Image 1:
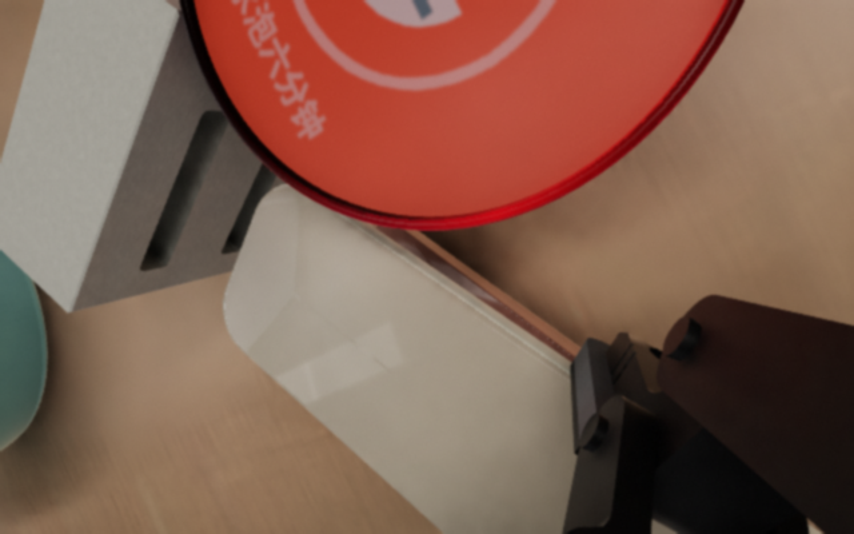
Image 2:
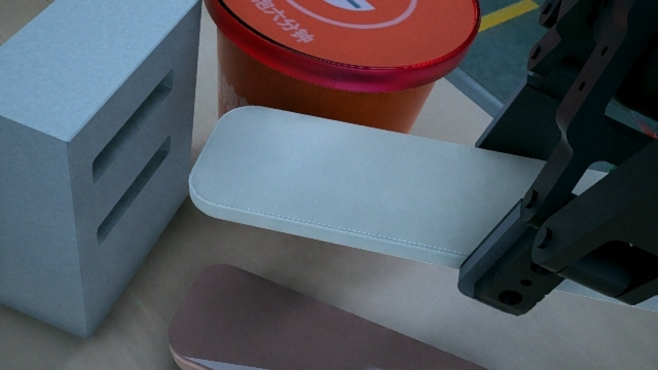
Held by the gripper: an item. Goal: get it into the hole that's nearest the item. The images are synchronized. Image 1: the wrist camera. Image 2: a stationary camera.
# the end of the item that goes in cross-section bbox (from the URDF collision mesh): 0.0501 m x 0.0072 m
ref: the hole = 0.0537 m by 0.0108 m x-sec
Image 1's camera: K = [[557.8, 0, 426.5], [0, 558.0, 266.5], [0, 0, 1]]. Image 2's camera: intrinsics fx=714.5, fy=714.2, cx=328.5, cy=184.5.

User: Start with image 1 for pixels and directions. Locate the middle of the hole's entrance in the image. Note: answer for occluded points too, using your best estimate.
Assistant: (183, 194)

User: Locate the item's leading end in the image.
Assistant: (247, 248)

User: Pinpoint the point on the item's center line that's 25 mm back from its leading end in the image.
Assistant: (310, 297)

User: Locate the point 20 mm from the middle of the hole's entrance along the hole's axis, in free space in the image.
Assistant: (233, 235)

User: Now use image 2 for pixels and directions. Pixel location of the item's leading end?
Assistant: (204, 151)

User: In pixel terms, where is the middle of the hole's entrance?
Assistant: (135, 122)

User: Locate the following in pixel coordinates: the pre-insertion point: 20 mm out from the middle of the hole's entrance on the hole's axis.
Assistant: (189, 143)

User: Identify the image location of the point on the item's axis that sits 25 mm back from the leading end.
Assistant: (276, 165)

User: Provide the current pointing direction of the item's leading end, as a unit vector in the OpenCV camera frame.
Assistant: [-0.97, -0.20, 0.12]

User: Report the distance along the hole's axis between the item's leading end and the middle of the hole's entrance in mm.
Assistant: 25.6 mm

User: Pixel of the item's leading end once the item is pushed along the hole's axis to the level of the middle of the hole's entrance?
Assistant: (135, 123)

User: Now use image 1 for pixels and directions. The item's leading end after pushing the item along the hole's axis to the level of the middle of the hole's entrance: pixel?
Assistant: (184, 196)

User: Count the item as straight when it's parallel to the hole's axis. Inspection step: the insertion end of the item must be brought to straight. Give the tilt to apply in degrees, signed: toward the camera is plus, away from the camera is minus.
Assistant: 10°

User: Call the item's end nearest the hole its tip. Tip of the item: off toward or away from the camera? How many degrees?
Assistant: Away, 10°

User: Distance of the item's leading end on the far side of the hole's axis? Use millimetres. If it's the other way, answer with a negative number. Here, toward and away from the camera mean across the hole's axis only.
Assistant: 0.5

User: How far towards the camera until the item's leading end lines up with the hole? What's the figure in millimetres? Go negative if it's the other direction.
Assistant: 0.5

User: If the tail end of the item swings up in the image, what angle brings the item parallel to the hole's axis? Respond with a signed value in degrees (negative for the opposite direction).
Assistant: -1
